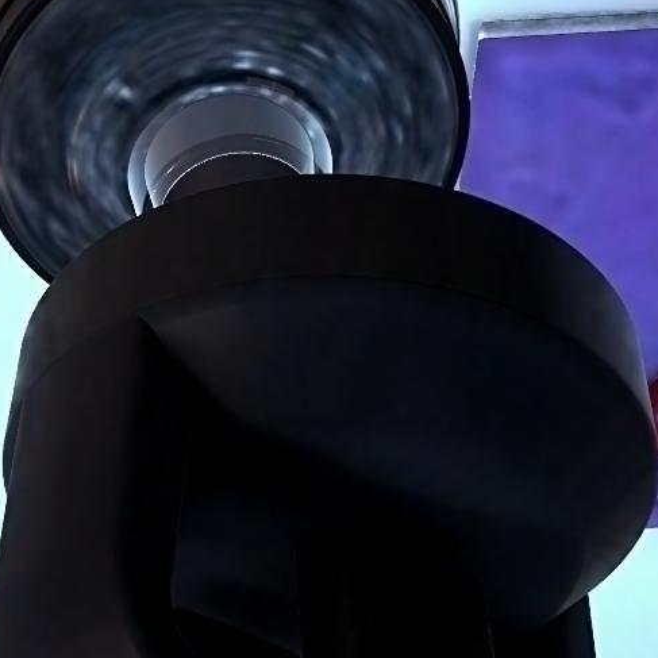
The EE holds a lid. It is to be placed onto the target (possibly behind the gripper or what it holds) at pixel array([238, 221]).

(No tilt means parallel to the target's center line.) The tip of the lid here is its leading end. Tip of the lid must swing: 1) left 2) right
1

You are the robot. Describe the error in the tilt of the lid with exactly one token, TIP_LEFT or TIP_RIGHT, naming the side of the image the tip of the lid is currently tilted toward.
TIP_RIGHT

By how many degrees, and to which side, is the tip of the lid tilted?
10° to the right

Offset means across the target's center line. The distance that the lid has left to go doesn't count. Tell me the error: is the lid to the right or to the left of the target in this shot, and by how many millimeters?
To the right, 7 millimeters

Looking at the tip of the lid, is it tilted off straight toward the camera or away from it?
Toward

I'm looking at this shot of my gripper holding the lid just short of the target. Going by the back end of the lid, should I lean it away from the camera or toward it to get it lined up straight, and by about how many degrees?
Toward the camera, 6°
